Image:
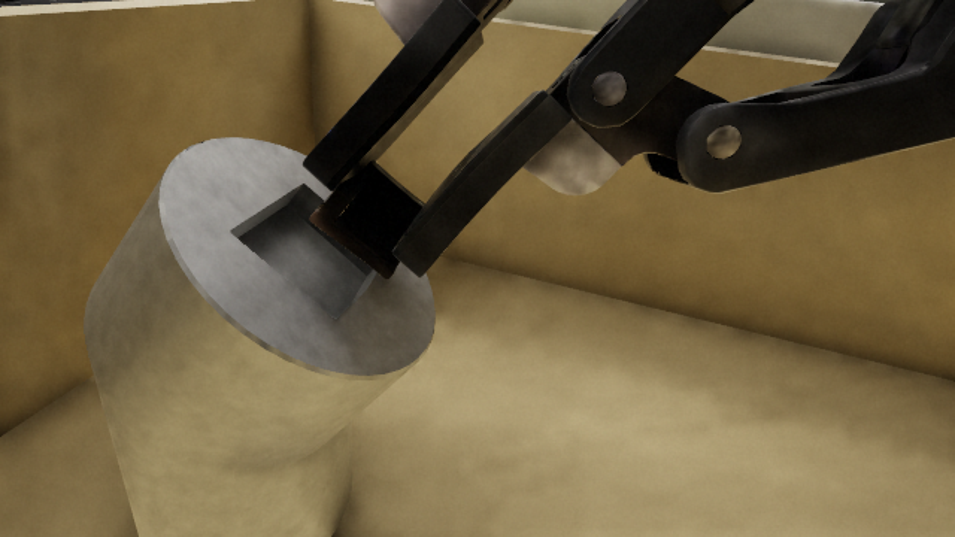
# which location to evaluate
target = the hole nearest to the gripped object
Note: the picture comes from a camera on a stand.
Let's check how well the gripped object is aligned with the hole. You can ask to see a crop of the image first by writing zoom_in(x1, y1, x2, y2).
zoom_in(180, 100, 520, 440)
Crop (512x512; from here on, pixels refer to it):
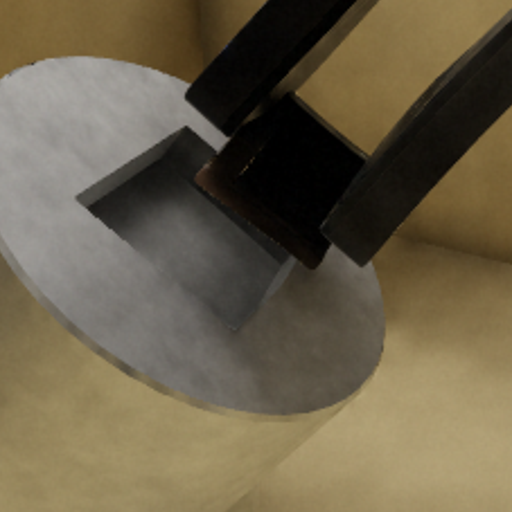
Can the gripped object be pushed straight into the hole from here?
No. Tilt the gripped object's rear end 12° nearer to the camera, pivoting on its leading end. Turn it 6° clockwise, as seen from its rear end. Shift the gripped object 4 mm to the left and 5 mm nearer to the camera. Then guide it straight in.
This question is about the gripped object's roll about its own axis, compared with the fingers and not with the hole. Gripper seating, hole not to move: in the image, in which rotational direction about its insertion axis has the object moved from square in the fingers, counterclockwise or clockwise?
Counterclockwise
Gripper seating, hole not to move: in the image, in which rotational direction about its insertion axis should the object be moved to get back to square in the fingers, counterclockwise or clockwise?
Clockwise
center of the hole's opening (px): [210, 221]
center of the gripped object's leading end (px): [270, 202]
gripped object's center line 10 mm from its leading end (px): [321, 143]
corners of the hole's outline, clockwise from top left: [73, 197], [186, 124], [316, 240], [238, 338]
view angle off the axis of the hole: 55°
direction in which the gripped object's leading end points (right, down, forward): [-0.67, 0.70, 0.24]
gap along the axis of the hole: 5 mm
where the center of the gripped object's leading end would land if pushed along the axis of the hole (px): [249, 225]
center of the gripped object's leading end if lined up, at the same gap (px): [231, 198]
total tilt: 12°
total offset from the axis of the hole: 6 mm
